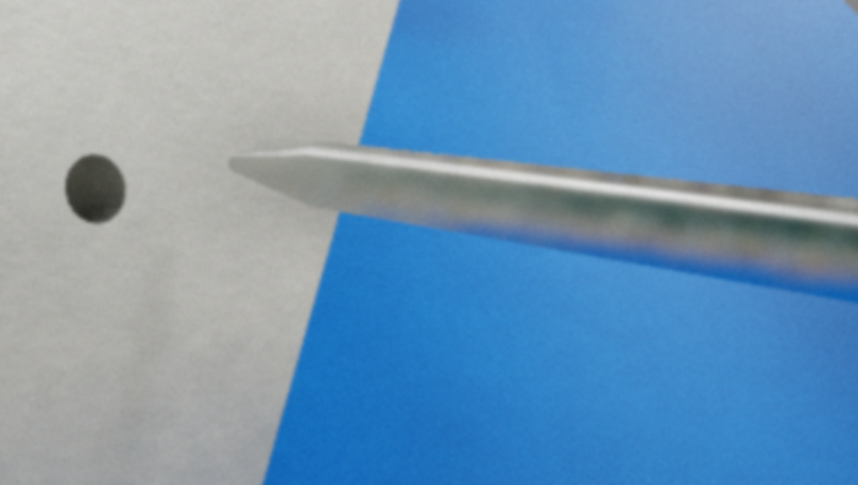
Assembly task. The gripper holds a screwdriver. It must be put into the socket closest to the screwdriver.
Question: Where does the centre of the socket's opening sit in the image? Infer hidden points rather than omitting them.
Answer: [95, 188]
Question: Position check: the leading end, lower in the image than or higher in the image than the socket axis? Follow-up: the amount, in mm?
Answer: 0 mm
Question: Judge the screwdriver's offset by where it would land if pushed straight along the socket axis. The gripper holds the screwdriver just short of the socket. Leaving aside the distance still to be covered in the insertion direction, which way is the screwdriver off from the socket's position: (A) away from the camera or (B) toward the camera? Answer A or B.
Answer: A
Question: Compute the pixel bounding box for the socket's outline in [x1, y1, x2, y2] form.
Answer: [65, 154, 125, 223]
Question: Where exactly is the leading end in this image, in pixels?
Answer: [235, 162]
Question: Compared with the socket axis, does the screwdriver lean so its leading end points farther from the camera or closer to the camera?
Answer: Closer
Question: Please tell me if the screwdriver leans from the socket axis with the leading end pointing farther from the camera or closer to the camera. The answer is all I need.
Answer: Closer
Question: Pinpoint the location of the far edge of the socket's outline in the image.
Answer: [125, 184]
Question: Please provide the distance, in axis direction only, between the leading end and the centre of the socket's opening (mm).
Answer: 7 mm
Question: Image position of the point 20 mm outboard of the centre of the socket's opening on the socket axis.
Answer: [253, 163]
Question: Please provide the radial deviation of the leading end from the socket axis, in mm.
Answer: 9 mm
